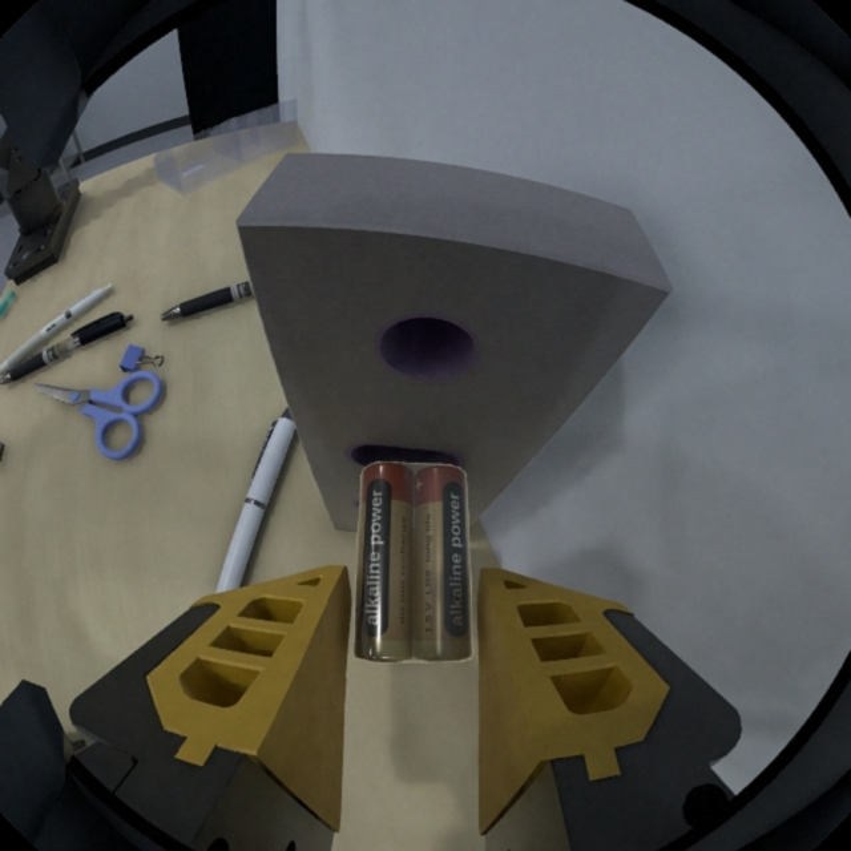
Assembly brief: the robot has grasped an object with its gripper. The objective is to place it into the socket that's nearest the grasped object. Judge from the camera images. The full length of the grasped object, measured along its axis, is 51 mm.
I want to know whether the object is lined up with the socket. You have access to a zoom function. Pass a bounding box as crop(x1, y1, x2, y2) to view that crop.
crop(280, 370, 610, 700)
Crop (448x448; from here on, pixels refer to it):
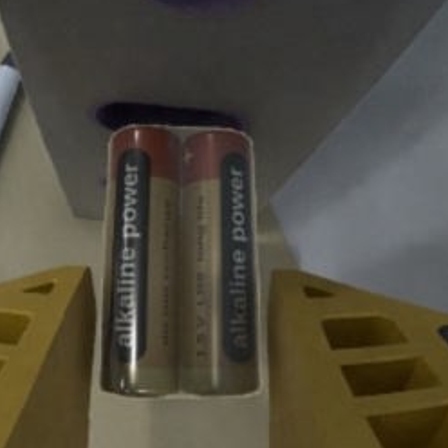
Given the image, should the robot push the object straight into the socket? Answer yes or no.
No. Tilt the object's back end 3 deg left, pivoting on its leading end. Move the object 3.0 mm left and 3.7 mm to the far side. Then push it straight in.
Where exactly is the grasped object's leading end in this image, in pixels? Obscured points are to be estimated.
(182, 134)
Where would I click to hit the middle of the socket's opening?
(169, 123)
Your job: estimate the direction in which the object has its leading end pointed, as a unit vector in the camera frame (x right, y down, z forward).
[0.00, -0.87, 0.49]
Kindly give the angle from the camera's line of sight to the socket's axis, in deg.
67
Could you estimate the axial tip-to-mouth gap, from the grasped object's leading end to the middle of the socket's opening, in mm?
3.8
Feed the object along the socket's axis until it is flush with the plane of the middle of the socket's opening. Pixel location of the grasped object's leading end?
(184, 117)
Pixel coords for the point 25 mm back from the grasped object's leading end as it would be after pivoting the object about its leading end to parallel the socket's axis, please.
(174, 259)
